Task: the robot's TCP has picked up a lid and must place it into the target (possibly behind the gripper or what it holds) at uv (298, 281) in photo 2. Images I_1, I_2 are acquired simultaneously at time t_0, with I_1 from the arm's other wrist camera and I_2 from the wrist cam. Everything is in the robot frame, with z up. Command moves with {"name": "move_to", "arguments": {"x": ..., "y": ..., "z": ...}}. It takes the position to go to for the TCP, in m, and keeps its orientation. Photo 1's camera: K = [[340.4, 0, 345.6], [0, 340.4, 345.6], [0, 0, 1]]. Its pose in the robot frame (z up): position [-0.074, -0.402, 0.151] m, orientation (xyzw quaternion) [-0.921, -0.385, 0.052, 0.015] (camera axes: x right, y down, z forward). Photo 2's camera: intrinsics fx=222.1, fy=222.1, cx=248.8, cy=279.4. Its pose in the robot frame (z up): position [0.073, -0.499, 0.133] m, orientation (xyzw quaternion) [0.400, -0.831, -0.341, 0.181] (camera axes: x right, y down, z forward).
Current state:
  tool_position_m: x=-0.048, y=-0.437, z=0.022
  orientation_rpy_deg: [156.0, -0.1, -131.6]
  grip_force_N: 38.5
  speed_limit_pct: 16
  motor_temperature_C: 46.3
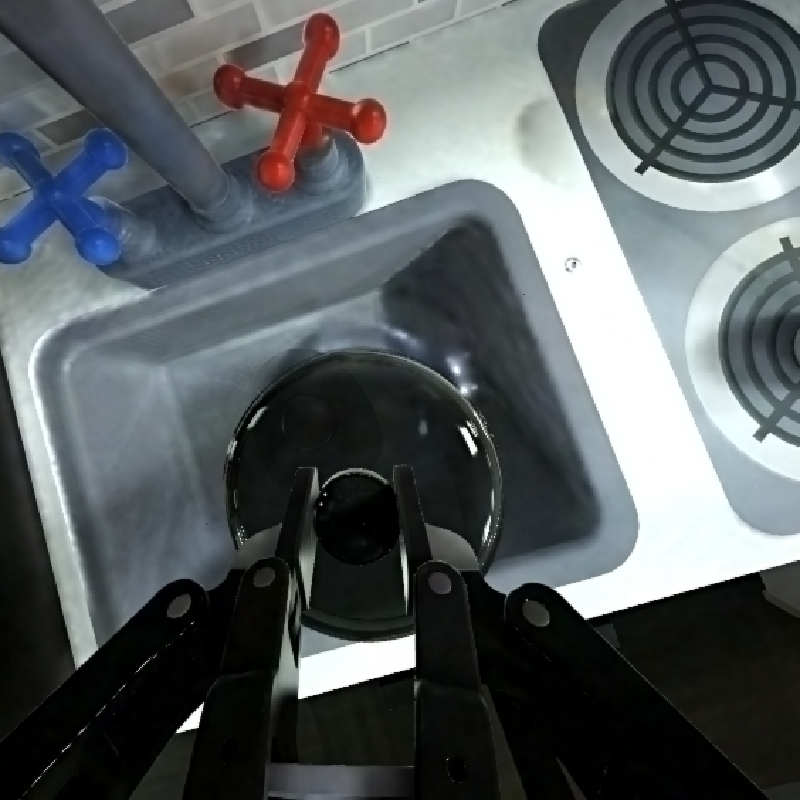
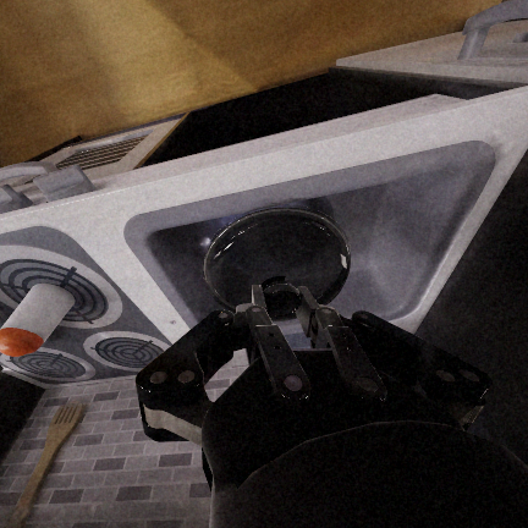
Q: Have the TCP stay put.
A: {"name": "move_to", "arguments": {"x": -0.048, "y": -0.437, "z": 0.022}}
